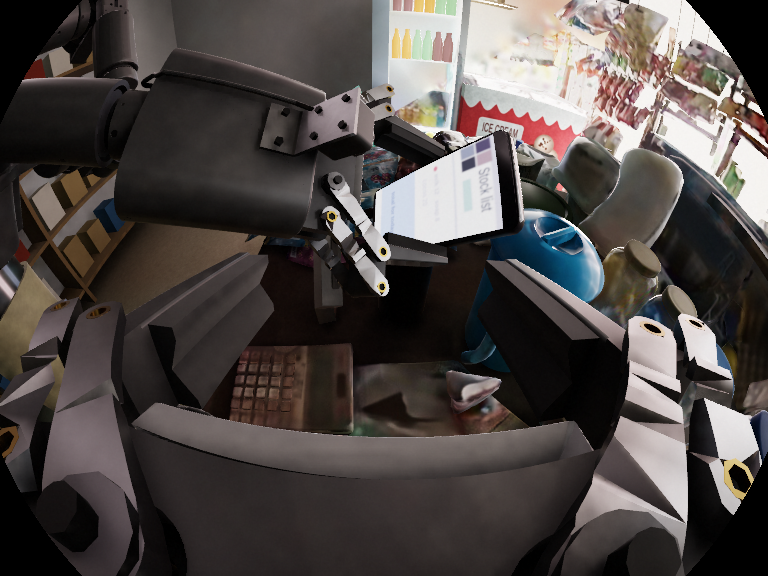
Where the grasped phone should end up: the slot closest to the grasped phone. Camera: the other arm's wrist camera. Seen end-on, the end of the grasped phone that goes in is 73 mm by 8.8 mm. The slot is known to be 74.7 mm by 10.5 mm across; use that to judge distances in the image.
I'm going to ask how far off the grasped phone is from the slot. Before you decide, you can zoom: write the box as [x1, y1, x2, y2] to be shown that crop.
[270, 80, 570, 380]
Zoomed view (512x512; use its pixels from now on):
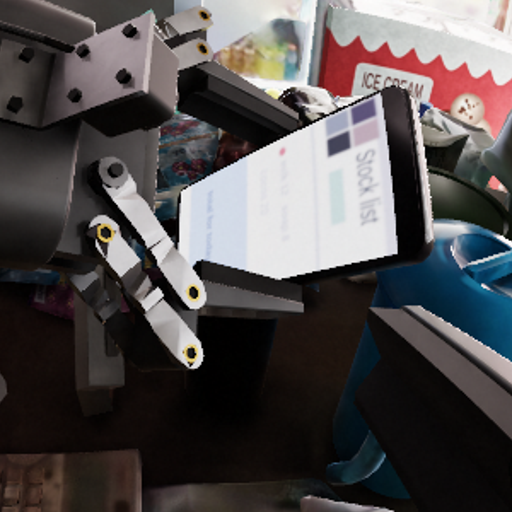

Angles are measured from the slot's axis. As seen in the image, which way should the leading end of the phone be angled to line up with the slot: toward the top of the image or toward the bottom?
bottom

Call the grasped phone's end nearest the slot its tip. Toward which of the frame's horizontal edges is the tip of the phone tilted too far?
Toward the top edge

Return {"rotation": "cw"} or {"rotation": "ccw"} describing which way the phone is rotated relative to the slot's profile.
{"rotation": "cw"}

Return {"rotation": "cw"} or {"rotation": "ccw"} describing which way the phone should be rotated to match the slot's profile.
{"rotation": "ccw"}

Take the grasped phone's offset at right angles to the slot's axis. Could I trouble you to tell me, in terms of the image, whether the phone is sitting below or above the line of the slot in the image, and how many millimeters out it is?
Above, 13.1 mm

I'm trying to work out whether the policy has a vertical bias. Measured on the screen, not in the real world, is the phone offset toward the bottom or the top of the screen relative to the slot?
Top

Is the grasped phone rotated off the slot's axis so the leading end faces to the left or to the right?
left

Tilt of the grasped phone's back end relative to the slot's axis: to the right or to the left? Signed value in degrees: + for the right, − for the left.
10

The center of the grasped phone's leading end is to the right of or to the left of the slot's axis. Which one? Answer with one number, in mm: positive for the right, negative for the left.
11.4

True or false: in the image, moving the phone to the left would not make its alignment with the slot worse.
True

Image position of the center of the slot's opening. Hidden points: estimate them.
(110,307)

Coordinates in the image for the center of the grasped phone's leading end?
(179,249)

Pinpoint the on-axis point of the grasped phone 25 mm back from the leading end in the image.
(205,239)

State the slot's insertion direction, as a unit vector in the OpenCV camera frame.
[-0.43, 0.13, 0.89]

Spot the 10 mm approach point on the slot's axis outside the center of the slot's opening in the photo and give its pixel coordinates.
(114,304)

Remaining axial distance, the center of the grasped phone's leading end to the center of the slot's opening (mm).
Hard to tell from this far: about 76 to 114 mm. A closer look would help.

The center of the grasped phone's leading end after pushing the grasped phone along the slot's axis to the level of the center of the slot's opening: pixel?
(125,292)
